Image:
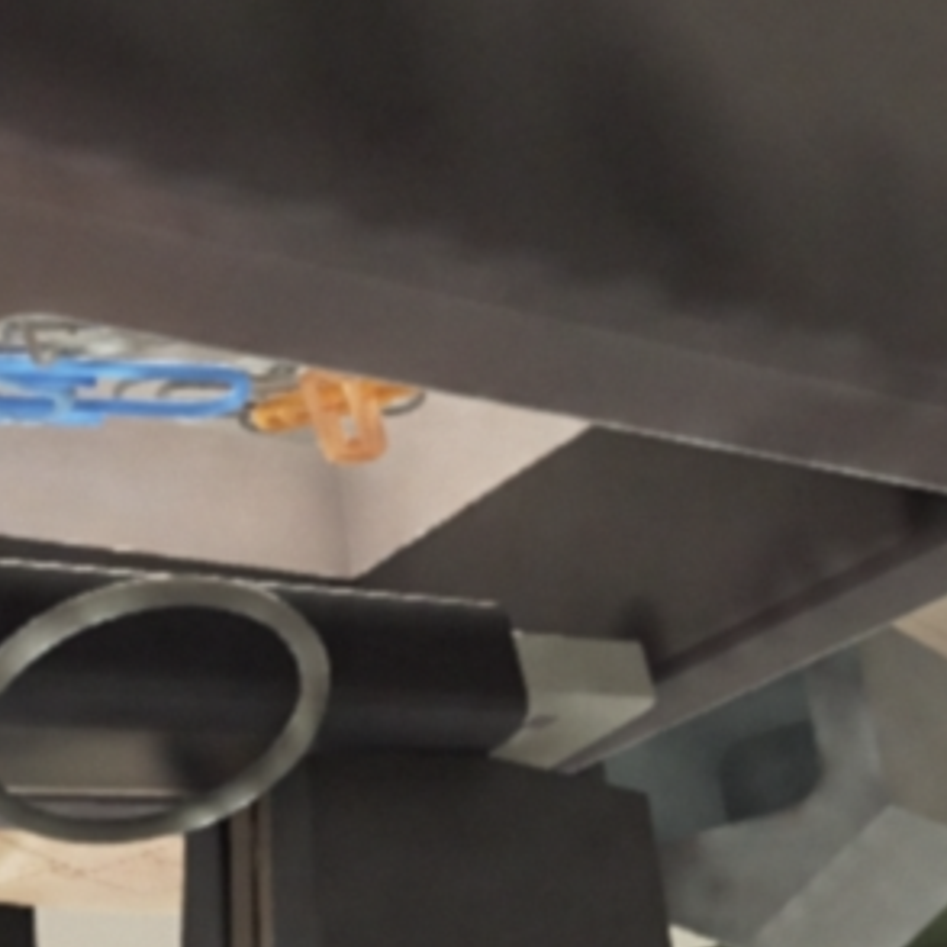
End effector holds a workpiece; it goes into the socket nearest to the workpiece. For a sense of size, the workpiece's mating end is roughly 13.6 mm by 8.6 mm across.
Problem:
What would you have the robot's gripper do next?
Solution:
Swing the workpiece's tail end 13° up in the image and 15° toward the camera, pivoting on its leading end. Turn it 6° clockwise, as seen from its tail end. Shift the workpiece 3 mm away from the camera. Then guide it straight in.
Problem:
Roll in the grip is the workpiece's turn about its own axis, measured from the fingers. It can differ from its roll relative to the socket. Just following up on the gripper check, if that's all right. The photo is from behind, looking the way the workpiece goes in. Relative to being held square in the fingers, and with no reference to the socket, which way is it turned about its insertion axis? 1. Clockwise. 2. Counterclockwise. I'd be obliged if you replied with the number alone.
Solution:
2
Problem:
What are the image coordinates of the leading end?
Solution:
[587, 708]
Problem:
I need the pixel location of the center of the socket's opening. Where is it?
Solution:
[706, 747]
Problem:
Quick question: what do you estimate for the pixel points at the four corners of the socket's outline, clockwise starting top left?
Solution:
[594, 699], [796, 639], [827, 799], [618, 853]
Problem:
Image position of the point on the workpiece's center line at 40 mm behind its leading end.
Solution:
[26, 681]
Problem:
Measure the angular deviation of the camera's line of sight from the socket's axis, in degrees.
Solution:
27°
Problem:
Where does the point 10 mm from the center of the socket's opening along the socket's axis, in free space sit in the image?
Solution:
[643, 724]
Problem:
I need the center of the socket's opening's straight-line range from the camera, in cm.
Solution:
16.0 cm
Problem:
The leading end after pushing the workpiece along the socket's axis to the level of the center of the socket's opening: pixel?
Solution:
[735, 763]
